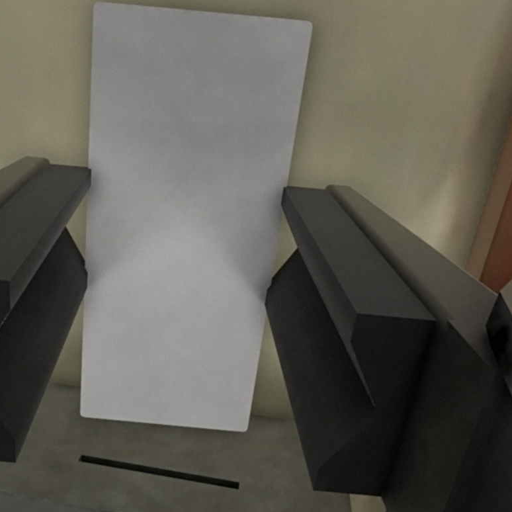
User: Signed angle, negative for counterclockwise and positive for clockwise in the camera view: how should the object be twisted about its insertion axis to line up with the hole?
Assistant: 8°

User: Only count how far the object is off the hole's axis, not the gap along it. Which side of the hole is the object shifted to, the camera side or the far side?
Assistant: The camera side, 1.7 mm.

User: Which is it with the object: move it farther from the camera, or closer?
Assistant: Move it farther from the camera, 1.7 mm.

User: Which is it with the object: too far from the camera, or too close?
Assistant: Too close to the camera, 1.7 mm.

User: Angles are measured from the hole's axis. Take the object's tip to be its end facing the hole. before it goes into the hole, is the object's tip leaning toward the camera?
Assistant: yes
